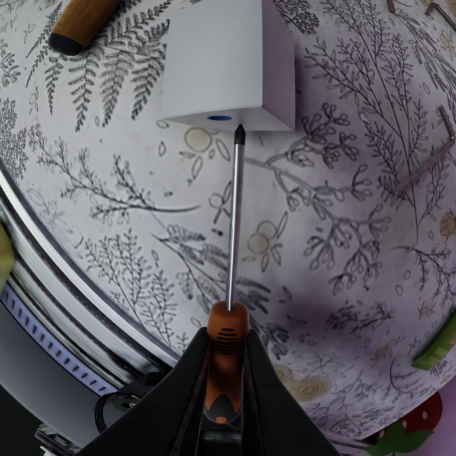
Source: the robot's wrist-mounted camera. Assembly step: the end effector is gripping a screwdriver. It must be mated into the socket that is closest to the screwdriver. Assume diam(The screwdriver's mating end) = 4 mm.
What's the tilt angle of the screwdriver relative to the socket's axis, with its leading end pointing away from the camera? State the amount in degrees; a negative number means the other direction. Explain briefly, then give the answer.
Leading end at x=240, y=124
50 mm back along its center line: x=232, y=259
If it were straight, that would be at x=235, y=256
The difference has a component of 3.3 px nearer to the camera
At about 1.03 px/mm, that's 3.3 / 1.03 = 3.2 mm
Its back end leans asin(3.2 / 50) = 4° that way, so its leading end points further from the camera
Final answer: 4
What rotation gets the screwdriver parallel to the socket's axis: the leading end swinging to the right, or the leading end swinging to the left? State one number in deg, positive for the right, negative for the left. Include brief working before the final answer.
Leading end at x=240, y=124
50 mm back along its center line: x=232, y=259
If it were straight, that would be at x=235, y=256
The difference has a component of 3.4 px to the left
At about 2.59 px/mm, that's 3.4 / 2.59 = 1.3 mm
Its back end leans asin(1.3 / 50) = 1° that way, so its leading end points to the right
Final answer: -1
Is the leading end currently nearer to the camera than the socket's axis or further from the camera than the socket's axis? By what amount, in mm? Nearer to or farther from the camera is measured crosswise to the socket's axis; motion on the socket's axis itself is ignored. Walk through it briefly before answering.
Leading end at x=240, y=124, socket at x=219, y=118
Gap along the axis ≈ 0.3 mm
Pushed straight in, it lands at x=240, y=123
Its miss has a component of 5.0 px further from the camera
Scale that way ≈ 0.56 px/mm
Offset = 5.0 / 0.56 = 8.9 mm
Final answer: 8.9 mm further
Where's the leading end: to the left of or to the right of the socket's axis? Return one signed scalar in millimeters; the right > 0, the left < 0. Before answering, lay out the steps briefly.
Leading end at x=240, y=124, socket at x=219, y=118
Gap along the axis ≈ 0.3 mm
Pushed straight in, it lands at x=240, y=123
Its miss has a component of 21.2 px to the right
Scale that way ≈ 2.97 px/mm
Offset = 21.2 / 2.97 = 7.1 mm
Final answer: 7.1
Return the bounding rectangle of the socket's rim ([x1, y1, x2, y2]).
[209, 116, 229, 120]
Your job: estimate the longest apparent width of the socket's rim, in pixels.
20
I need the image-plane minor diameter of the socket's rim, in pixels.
4
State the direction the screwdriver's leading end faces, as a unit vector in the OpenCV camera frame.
[0.05, -0.98, -0.21]
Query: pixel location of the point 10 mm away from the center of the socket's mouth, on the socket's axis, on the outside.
x=218, y=148
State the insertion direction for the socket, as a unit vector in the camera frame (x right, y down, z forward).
[0.03, -0.96, -0.27]
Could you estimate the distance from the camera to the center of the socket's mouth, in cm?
7.5 cm
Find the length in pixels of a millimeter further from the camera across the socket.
0.6
